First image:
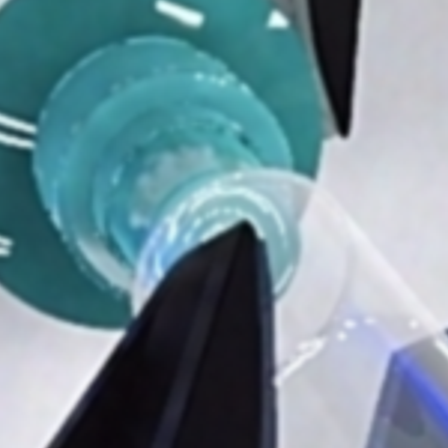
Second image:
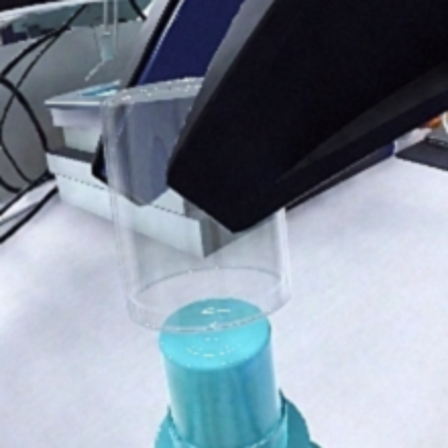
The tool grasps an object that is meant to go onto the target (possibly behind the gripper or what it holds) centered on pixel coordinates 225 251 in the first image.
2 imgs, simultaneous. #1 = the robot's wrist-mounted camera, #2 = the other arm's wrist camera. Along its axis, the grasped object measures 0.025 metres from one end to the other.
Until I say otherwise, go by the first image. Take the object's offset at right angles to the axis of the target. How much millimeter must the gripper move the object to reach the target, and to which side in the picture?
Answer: 1.0 mm to the left
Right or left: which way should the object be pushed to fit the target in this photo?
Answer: It should be pushed to the left.
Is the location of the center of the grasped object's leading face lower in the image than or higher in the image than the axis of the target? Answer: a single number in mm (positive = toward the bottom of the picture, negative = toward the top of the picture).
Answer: 1.3
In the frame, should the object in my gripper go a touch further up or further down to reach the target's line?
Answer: up
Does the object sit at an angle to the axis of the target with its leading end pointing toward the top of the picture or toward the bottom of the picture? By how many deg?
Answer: up, 10.3°
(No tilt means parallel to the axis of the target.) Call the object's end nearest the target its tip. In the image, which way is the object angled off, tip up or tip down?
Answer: Tip up
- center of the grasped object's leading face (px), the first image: [245, 278]
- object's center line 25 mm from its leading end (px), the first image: [359, 436]
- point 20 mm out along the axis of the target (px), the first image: [278, 324]
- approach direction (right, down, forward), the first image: [-0.26, -0.02, 0.97]
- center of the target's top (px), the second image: [213, 328]
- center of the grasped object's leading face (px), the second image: [208, 295]
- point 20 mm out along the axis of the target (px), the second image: [195, 176]
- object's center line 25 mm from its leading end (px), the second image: [185, 88]
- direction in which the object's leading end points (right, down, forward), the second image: [0.07, 0.91, 0.40]
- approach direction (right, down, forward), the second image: [0.03, 0.81, 0.59]
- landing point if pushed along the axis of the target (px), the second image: [211, 320]
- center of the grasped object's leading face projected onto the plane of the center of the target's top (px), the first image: [236, 265]
